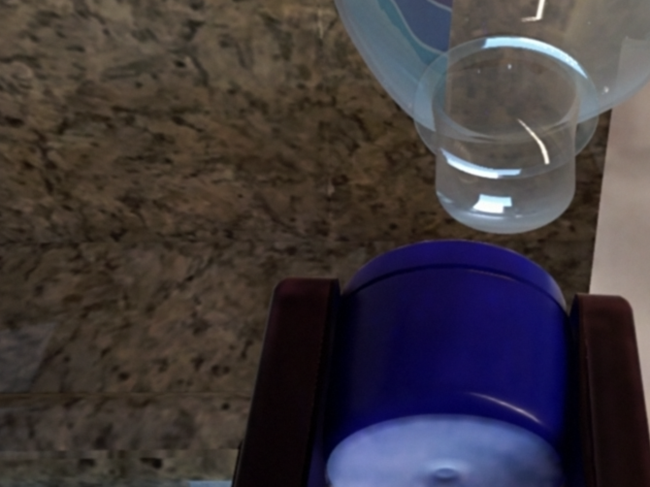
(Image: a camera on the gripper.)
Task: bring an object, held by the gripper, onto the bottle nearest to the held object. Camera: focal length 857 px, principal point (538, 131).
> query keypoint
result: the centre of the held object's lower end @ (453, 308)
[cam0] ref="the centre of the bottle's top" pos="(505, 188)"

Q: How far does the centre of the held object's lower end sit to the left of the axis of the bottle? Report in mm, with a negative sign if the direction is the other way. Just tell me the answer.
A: 6.8

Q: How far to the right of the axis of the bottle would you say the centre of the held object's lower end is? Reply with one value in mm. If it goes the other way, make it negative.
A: -6.8

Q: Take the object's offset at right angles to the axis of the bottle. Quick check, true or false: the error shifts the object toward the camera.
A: True

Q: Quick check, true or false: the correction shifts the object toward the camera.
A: False
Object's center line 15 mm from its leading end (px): (448, 416)
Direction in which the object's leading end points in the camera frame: [-0.03, -0.68, 0.73]
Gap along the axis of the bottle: 30.8 mm
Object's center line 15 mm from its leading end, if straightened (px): (447, 416)
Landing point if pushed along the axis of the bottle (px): (463, 141)
